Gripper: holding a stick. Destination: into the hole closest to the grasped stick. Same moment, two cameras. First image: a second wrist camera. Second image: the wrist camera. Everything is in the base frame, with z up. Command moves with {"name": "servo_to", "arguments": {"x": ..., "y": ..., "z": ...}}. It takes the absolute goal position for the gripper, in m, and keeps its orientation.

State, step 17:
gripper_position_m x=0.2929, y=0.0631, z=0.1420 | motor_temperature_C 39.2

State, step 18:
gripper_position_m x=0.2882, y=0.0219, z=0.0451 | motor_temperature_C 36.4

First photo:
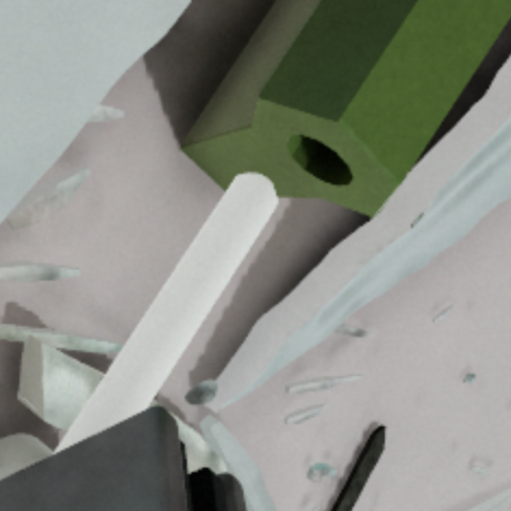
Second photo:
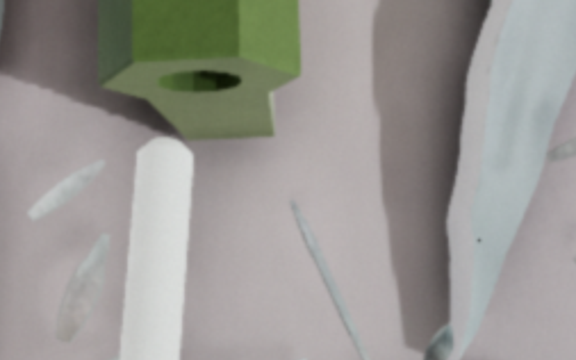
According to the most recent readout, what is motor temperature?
36.4 C
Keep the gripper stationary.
{"name": "servo_to", "arguments": {"x": 0.2882, "y": 0.0219, "z": 0.0451}}
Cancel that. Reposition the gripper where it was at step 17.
{"name": "servo_to", "arguments": {"x": 0.2929, "y": 0.0631, "z": 0.1420}}
